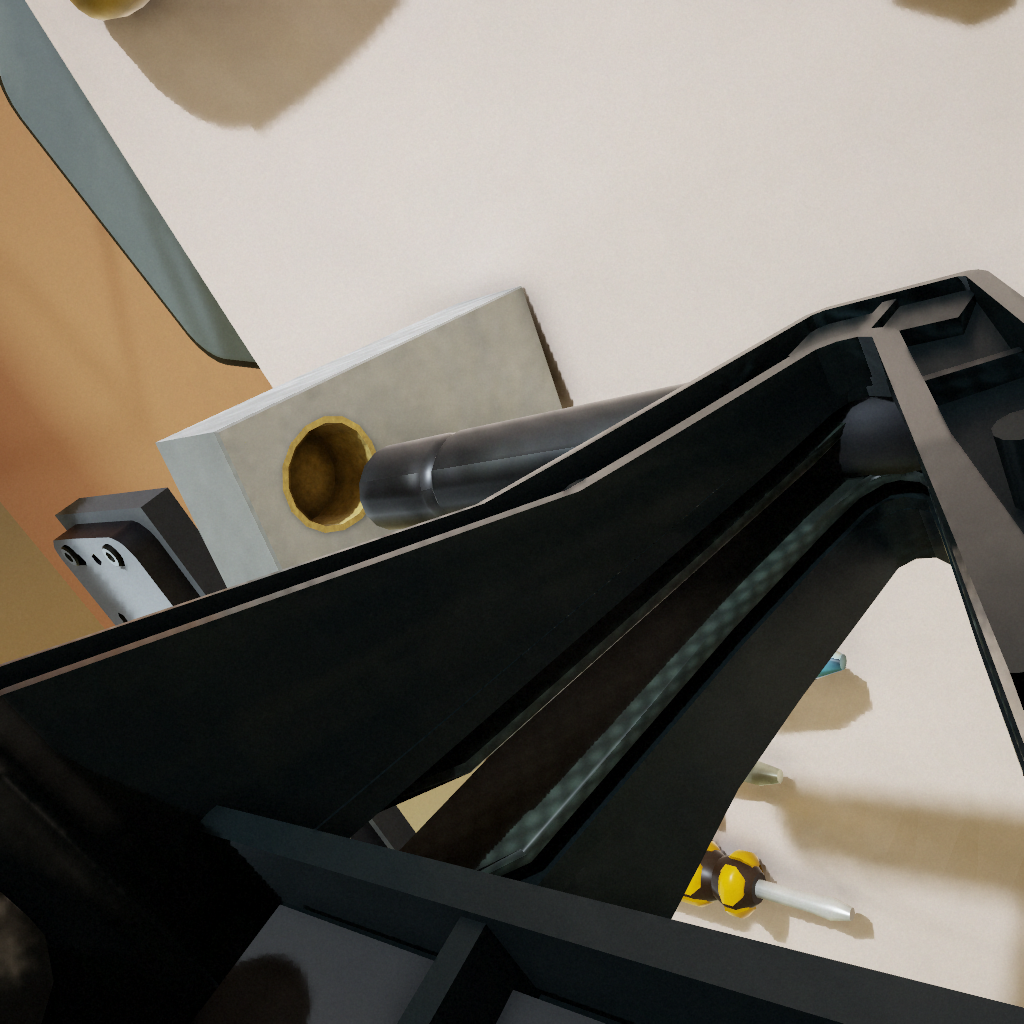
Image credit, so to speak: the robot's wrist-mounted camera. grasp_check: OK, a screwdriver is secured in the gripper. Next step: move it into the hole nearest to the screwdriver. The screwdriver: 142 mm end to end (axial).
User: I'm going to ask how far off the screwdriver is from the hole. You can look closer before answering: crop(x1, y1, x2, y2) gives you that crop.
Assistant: crop(110, 300, 600, 790)
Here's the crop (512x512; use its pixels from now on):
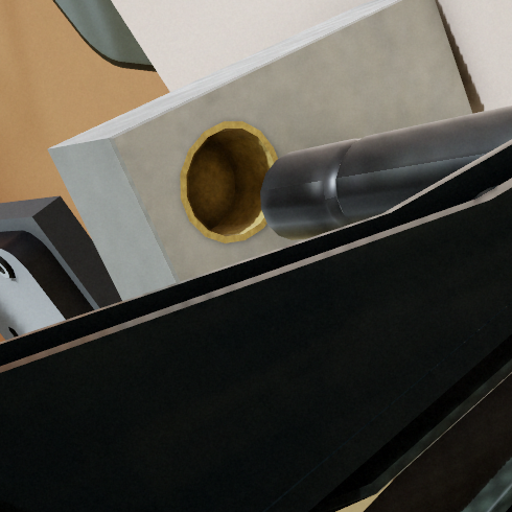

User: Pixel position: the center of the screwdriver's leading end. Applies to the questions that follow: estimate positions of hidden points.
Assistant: (291, 196)

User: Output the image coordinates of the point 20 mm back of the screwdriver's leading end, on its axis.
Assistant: (412, 178)

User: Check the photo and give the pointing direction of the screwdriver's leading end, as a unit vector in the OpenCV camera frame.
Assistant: [-0.72, 0.08, 0.69]

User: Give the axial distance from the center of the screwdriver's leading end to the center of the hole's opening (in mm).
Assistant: 23 mm

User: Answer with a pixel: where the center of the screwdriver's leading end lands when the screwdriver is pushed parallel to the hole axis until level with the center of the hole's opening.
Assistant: (184, 204)

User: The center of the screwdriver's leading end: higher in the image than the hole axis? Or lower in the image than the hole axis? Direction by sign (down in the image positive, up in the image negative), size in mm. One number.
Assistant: +3

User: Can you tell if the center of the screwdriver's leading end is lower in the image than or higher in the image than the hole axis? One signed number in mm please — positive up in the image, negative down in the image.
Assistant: -3

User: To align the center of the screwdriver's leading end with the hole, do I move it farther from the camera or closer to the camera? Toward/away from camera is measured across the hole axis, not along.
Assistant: farther

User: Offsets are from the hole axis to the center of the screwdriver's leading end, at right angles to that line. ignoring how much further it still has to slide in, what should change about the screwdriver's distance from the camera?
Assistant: make it farther

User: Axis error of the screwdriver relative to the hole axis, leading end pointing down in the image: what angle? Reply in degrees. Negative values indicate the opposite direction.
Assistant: +3

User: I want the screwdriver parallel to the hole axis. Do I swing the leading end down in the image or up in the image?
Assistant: up

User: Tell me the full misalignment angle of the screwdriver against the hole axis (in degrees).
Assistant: 3°
